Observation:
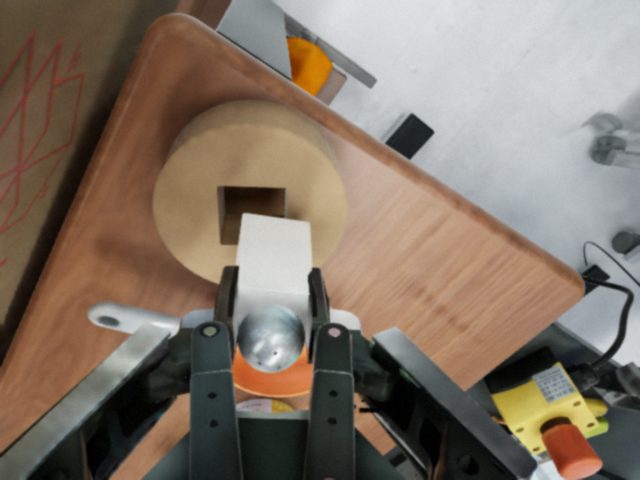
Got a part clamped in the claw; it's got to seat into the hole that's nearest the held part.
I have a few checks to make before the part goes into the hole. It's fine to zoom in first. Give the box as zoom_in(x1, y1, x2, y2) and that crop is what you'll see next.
zoom_in(90, 130, 390, 430)
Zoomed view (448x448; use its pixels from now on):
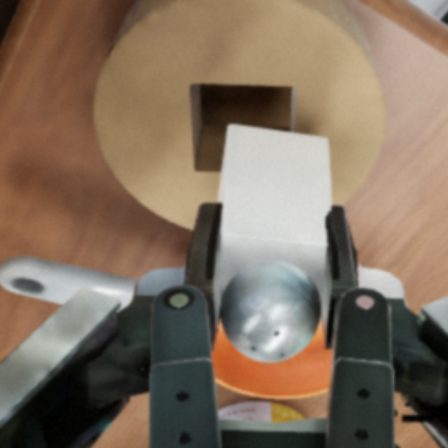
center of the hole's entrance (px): (243, 130)
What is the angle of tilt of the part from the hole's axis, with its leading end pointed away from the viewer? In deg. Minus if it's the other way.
+4
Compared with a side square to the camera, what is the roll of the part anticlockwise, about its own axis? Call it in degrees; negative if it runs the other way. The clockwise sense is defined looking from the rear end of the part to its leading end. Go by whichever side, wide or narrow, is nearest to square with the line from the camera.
-9
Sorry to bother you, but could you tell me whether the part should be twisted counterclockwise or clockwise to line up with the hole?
Counterclockwise
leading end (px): (271, 173)
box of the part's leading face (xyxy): [216, 122, 329, 219]
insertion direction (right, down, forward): [-0.09, -0.57, 0.81]
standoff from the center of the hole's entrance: 12 mm
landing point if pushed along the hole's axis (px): (271, 153)
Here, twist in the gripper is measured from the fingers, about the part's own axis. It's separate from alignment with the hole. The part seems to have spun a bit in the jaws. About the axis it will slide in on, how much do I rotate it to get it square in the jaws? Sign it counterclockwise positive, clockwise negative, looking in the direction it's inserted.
7°
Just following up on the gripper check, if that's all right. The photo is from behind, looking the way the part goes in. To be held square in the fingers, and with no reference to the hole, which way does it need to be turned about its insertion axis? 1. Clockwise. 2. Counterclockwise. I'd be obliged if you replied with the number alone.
2
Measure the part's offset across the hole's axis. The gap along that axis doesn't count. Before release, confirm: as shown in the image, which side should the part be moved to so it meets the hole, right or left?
Left
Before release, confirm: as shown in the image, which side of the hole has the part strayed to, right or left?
Right
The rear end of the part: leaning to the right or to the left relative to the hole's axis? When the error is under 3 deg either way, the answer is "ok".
ok
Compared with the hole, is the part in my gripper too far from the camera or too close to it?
It's too far from the camera.
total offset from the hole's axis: 14 mm
